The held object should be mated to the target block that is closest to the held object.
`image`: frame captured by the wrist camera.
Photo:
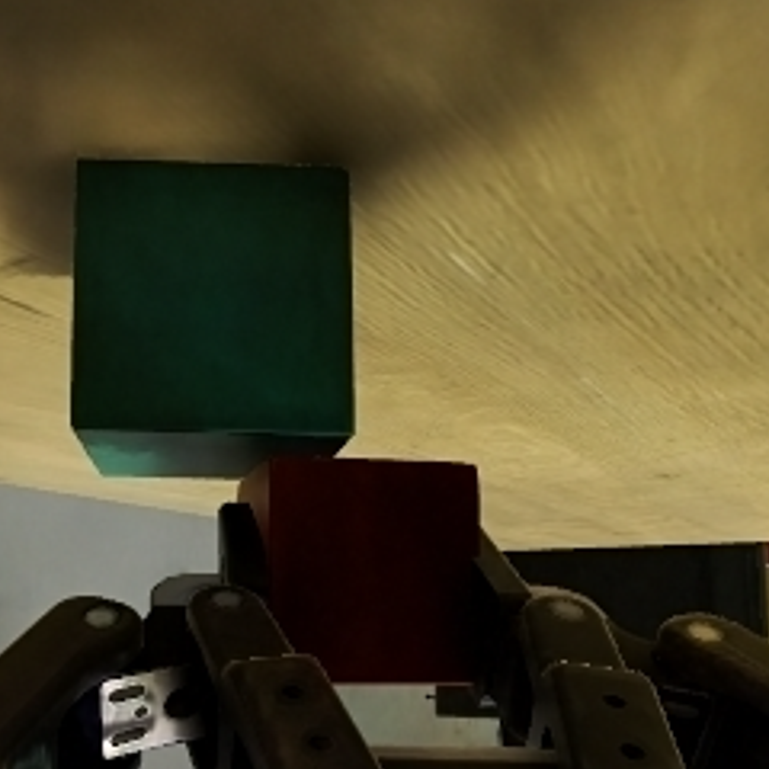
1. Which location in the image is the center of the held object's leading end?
(345, 473)
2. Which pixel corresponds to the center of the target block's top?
(210, 460)
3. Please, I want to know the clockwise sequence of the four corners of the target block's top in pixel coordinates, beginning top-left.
(68, 432), (357, 437), (315, 481), (99, 478)
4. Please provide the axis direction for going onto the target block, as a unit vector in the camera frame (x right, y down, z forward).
[0.01, -0.99, 0.11]
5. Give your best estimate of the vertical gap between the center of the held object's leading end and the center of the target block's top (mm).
2.9
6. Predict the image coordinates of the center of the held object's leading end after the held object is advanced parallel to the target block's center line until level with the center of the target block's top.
(345, 458)
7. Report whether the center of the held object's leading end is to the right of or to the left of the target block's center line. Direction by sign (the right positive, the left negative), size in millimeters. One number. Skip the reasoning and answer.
27.2
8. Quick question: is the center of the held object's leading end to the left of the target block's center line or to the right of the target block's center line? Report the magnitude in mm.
27.2 mm right
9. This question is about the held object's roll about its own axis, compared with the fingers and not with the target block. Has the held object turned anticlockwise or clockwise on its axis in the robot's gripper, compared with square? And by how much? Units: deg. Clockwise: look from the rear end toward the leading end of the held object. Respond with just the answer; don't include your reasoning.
5.5° clockwise
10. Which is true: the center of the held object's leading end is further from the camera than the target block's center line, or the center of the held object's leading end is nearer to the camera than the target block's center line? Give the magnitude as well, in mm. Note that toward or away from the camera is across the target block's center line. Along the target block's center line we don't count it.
Can't tell exactly from this view: somewhere between 7.0 mm nearer and 7.0 mm further. A closer look or another angle would help.
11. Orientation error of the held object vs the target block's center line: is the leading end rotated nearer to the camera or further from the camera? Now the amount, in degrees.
0.5° nearer
